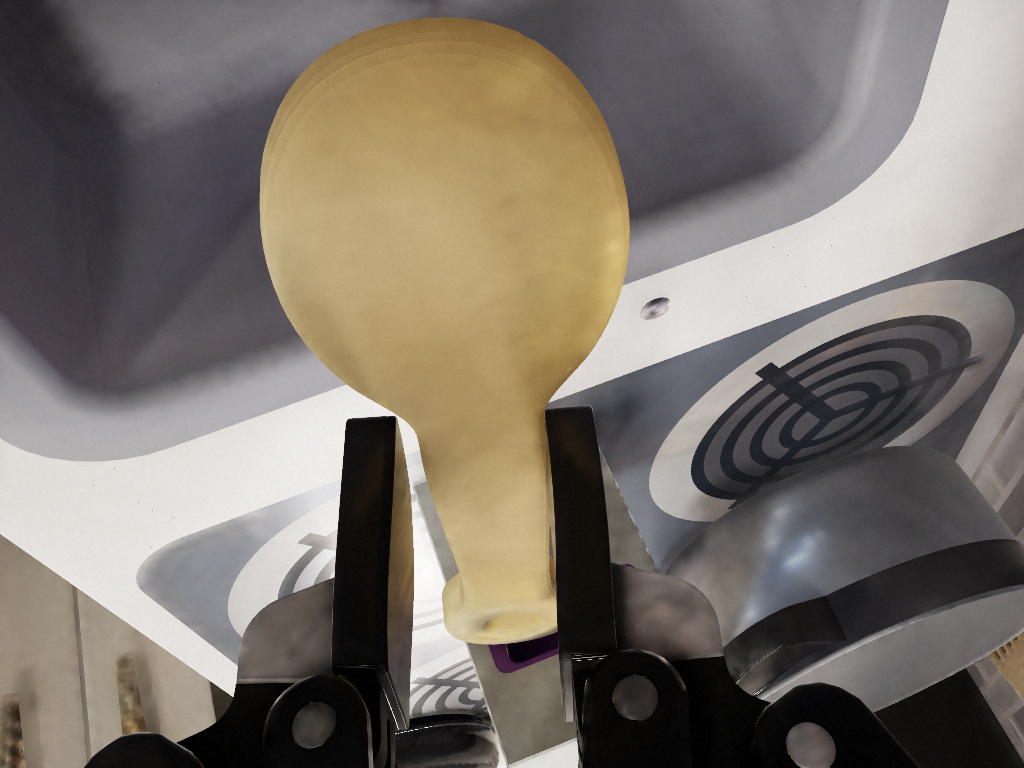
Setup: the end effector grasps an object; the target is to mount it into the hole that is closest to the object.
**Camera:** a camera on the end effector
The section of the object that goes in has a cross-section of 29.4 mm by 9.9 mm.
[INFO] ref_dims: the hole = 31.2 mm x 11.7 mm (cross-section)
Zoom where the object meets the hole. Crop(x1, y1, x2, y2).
crop(330, 378, 720, 768)
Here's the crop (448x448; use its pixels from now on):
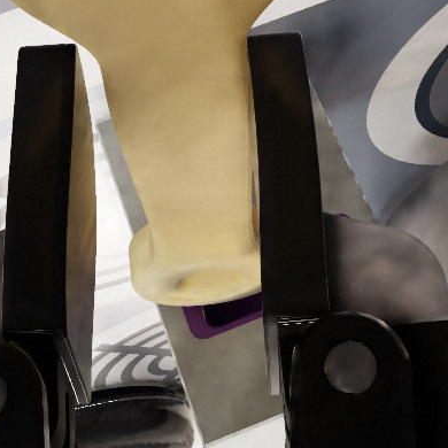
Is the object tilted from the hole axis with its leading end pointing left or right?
left
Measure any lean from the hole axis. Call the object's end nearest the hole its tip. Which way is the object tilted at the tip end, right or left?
Left
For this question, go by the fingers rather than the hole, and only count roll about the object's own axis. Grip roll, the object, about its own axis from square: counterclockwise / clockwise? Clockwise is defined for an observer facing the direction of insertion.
counterclockwise
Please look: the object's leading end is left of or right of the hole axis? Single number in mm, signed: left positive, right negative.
12
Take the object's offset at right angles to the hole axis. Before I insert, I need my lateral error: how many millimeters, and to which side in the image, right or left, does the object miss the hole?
12 mm, left
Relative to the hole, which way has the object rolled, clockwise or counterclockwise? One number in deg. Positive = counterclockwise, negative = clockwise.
-12
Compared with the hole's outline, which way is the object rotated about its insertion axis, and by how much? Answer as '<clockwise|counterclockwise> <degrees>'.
clockwise 12
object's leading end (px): [212, 282]
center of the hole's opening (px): [272, 274]
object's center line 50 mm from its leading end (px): [196, 178]
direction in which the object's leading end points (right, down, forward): [0.05, 0.54, 0.84]
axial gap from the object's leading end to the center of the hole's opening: 2 mm
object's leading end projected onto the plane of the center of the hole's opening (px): [213, 285]
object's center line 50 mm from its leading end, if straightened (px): [176, 180]
